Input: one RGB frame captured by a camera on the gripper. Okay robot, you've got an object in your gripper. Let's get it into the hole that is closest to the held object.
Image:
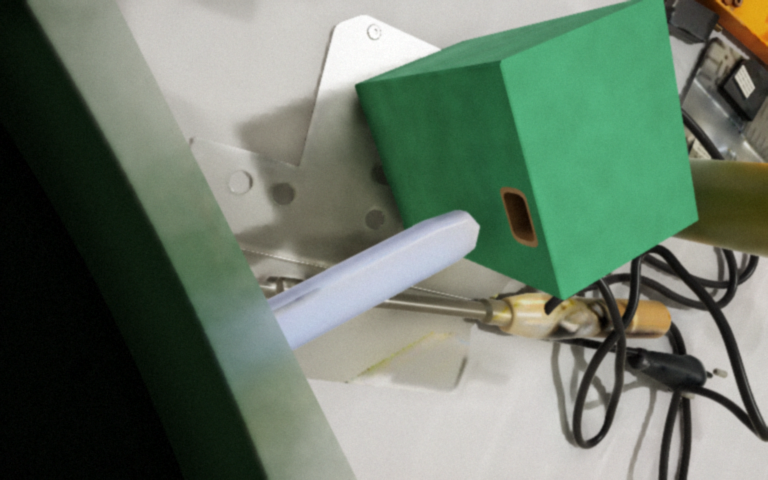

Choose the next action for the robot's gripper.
Shift the object 4.5 mm down in the image and 8.3 mm closer to the camera. Then push it straight in.
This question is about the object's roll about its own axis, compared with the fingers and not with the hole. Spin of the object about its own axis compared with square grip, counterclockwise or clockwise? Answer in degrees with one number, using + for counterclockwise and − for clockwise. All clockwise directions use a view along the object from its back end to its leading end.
0
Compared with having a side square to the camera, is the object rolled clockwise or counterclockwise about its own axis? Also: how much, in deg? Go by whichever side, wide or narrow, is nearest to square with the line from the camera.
Clockwise, 22°
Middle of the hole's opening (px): (518, 217)
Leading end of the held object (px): (474, 221)
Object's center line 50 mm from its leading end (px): (315, 305)
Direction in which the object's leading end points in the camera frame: [0.85, -0.44, 0.28]
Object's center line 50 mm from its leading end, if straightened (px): (314, 303)
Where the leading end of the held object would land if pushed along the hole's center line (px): (498, 209)
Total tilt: 1°
